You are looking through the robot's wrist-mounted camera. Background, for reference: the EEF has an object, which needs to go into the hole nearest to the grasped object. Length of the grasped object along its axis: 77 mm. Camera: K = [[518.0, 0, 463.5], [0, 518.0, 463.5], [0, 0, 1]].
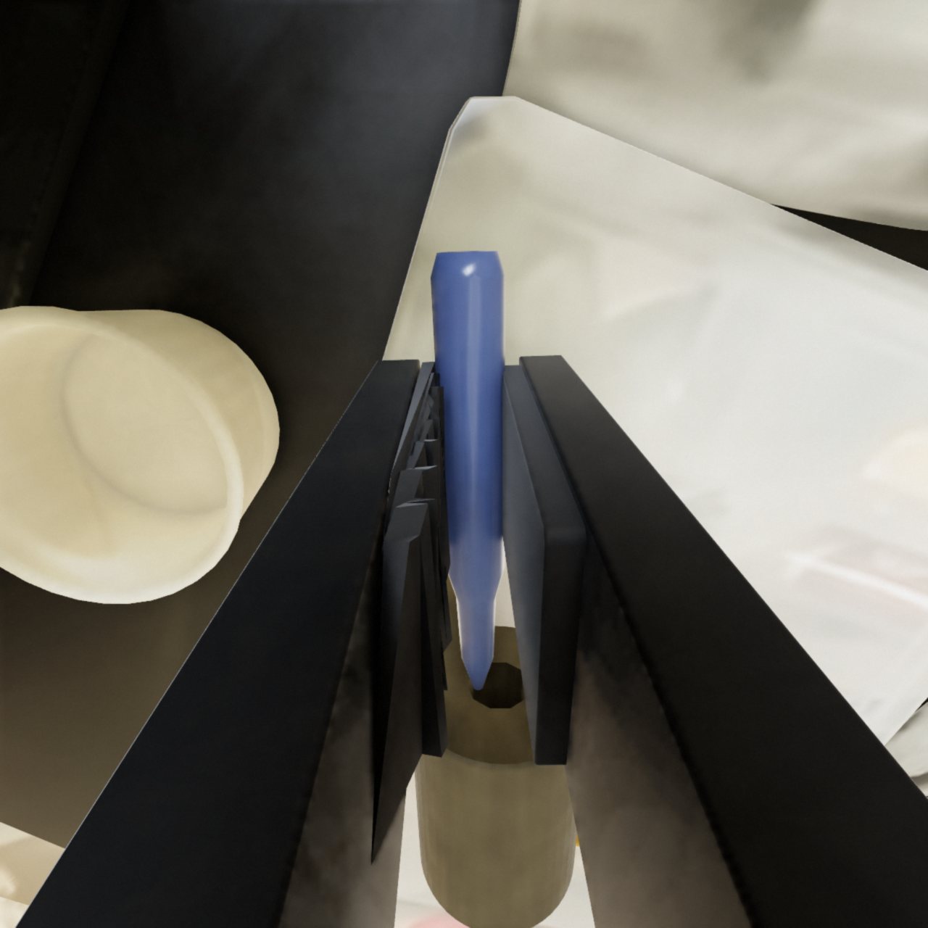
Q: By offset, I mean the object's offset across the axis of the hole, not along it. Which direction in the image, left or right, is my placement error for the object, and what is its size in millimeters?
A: Left, 4 mm

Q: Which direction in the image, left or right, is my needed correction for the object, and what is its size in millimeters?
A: Right, 4 mm

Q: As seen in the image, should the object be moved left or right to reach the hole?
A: Right

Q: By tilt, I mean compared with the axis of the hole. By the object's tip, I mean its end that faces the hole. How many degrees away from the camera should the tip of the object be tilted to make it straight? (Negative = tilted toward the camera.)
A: -2°

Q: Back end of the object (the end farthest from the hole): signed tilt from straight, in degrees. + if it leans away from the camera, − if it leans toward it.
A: -2°

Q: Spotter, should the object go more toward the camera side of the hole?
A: No
